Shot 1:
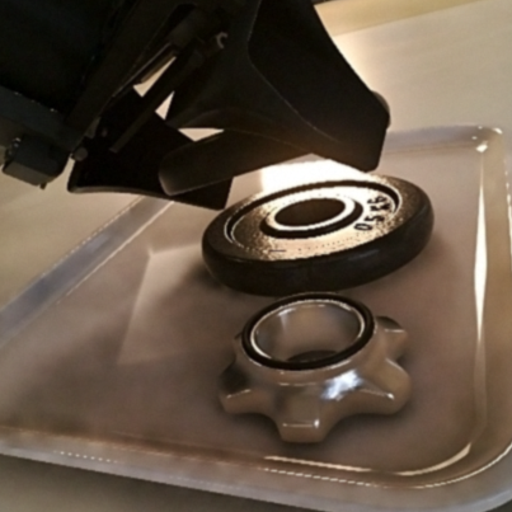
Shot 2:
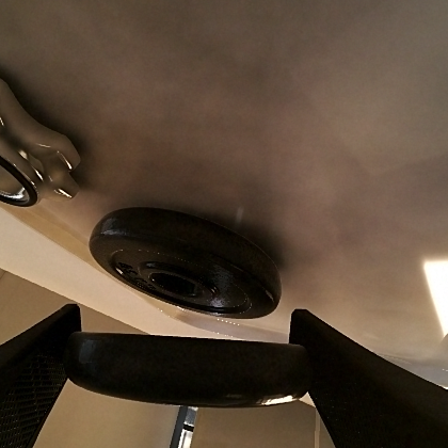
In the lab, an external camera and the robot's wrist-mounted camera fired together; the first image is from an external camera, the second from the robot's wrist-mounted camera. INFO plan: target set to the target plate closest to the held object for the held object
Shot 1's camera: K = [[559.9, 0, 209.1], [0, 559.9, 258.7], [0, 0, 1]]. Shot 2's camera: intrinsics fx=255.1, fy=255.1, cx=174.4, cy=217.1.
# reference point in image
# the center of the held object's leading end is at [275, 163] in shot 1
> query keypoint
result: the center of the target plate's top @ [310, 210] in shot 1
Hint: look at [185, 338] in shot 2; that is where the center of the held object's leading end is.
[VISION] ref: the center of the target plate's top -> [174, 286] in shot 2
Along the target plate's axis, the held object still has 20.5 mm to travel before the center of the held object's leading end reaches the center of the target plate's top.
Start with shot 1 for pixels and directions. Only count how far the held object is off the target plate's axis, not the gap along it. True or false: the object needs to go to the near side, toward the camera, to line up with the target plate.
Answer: True

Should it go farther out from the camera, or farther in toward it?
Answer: Farther in toward the camera, 6.5 mm.

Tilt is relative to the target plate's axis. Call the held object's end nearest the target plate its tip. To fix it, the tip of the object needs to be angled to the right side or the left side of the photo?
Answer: It needs to be angled to the left side.

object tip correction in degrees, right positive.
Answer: -5

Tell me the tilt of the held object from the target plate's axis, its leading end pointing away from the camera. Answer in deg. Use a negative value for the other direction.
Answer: -15

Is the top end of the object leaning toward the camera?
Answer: No
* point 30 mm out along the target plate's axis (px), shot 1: [298, 139]
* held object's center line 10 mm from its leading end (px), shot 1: [269, 139]
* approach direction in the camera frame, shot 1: [0.23, 0.89, 0.40]
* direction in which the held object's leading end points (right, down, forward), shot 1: [0.29, 0.95, 0.14]
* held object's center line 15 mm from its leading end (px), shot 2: [183, 379]
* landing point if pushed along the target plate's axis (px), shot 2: [198, 292]
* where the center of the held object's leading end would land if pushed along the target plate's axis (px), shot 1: [284, 209]
